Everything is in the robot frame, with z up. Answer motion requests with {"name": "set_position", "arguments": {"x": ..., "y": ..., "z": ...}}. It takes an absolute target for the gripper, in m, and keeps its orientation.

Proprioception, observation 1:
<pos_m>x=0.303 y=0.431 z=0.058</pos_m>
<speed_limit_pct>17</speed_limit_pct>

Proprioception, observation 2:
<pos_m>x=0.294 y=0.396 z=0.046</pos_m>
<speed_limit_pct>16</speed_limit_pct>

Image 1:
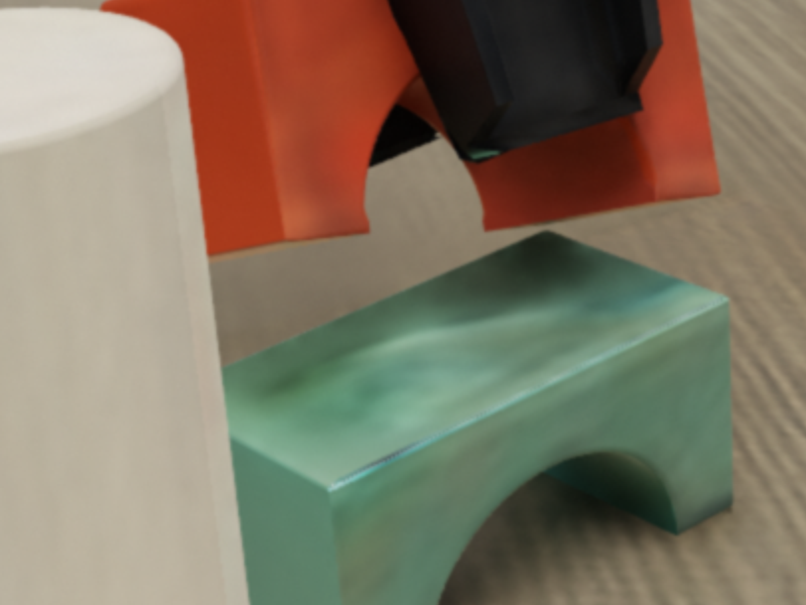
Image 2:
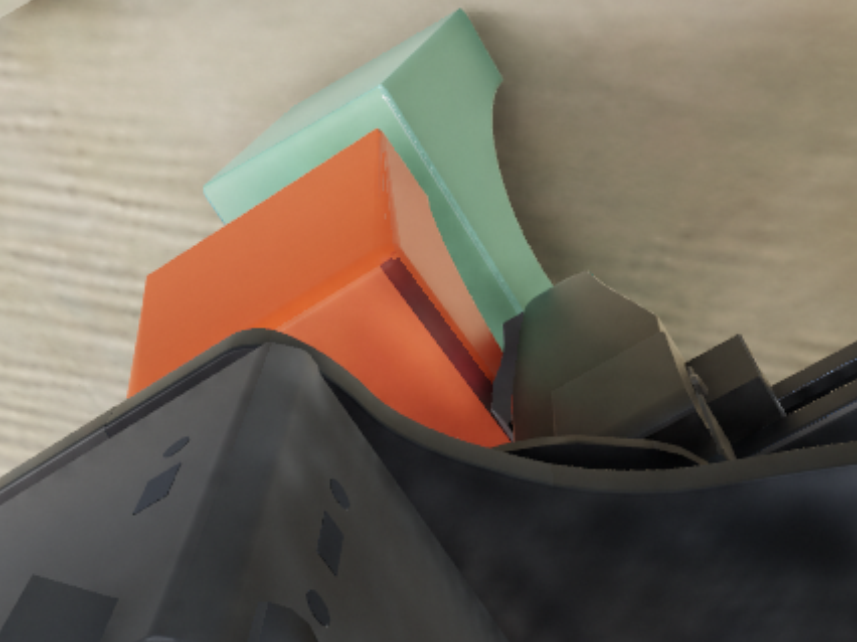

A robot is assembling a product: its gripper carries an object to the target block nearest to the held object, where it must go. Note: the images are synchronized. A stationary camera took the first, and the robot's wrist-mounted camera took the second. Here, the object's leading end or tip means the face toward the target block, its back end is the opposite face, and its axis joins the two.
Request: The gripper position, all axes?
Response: x=0.294 y=0.396 z=0.046
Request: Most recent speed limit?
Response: 16%
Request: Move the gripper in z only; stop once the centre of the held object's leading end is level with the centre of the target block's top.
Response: {"name": "set_position", "arguments": {"x": 0.294, "y": 0.396, "z": 0.034}}
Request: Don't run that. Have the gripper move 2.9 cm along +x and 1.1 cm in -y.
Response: {"name": "set_position", "arguments": {"x": 0.323, "y": 0.385, "z": 0.046}}
